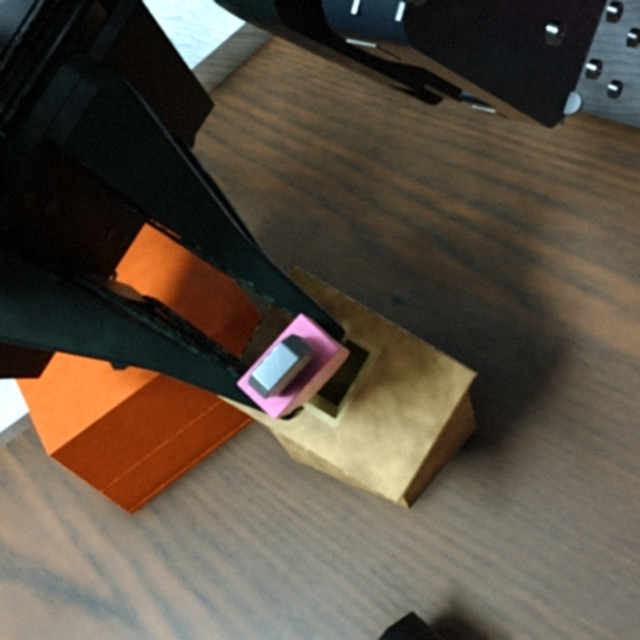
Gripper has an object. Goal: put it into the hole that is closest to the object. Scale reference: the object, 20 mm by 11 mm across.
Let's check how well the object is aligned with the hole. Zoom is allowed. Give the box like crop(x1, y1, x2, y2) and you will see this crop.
crop(200, 210, 420, 430)
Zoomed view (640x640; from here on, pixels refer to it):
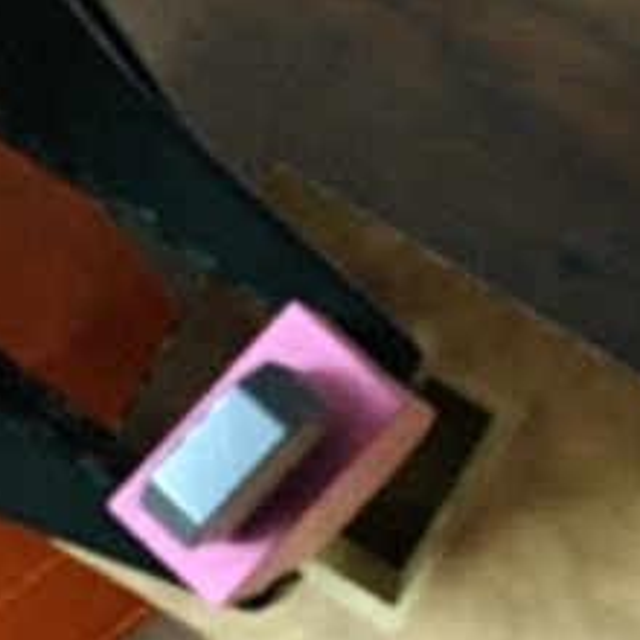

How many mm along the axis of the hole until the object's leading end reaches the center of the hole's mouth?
Can't tell exactly when looking along the axis: probably 2 to 22 mm. A side view would help.

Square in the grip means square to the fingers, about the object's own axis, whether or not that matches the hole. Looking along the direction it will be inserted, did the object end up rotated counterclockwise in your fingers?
No

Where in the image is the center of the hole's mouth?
(396, 483)

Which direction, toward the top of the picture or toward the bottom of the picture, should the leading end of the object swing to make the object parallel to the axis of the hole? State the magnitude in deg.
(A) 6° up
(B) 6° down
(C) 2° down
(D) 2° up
A

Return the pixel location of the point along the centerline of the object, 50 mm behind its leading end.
(240, 454)

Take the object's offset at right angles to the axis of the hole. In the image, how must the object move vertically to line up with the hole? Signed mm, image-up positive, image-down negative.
-3.4 mm

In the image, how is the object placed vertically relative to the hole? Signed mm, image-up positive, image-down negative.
+3.4 mm

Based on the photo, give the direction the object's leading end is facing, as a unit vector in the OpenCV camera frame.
[0.10, 0.07, 0.99]

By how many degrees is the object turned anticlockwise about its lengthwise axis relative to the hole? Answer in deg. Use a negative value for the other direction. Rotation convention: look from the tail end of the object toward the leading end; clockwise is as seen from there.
-12

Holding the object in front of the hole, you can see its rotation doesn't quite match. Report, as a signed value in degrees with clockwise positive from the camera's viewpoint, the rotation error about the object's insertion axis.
+12 degrees

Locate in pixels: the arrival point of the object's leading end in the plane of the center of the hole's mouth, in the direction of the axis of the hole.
(332, 447)

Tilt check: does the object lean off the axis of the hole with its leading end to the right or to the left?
right

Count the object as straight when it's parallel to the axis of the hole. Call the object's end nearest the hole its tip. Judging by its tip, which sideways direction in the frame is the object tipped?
Right

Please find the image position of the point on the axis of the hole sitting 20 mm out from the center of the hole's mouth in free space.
(389, 509)
